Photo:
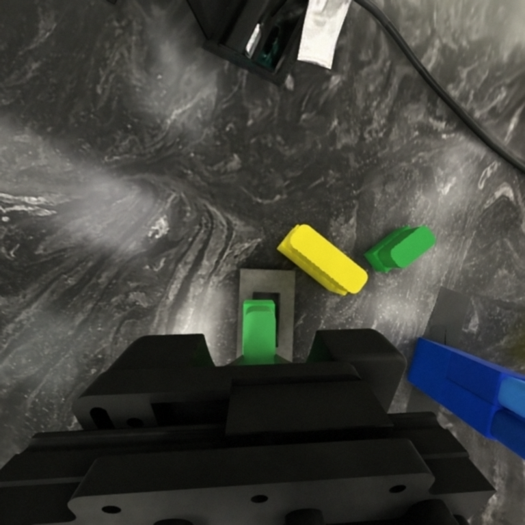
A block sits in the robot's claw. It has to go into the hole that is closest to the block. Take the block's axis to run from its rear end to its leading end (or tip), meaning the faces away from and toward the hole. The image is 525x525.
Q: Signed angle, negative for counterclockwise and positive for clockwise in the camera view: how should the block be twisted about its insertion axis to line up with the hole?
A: 2°

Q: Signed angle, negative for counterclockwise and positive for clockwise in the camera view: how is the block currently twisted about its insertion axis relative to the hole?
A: -2°

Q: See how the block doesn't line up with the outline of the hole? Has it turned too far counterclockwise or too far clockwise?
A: counterclockwise

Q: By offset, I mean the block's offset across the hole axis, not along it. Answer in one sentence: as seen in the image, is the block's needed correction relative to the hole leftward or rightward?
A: Its needed correction is rightward.

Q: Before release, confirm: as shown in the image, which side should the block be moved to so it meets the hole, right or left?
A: Right

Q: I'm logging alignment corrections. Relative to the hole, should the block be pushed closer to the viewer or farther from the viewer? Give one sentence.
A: It should be pushed closer to the viewer.
